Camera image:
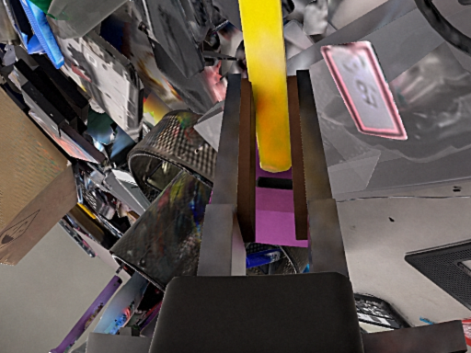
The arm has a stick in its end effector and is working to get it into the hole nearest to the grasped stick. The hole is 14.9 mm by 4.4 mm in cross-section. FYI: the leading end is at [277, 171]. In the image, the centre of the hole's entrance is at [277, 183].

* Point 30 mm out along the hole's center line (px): [270, 134]
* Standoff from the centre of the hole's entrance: 4.4 mm
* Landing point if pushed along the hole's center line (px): [278, 178]
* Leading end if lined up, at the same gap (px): [276, 177]
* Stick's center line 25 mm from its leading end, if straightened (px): [271, 130]

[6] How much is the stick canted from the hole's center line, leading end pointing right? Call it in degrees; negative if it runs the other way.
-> -1

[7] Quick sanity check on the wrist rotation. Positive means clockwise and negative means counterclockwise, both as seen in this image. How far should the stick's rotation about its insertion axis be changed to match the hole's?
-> 8°

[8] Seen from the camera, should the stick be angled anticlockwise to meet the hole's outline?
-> No

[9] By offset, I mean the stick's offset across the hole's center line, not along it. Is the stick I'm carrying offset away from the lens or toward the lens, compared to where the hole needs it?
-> It's offset away from the lens.

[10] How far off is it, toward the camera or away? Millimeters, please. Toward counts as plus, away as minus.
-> -2.3 mm
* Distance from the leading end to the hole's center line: 2.4 mm
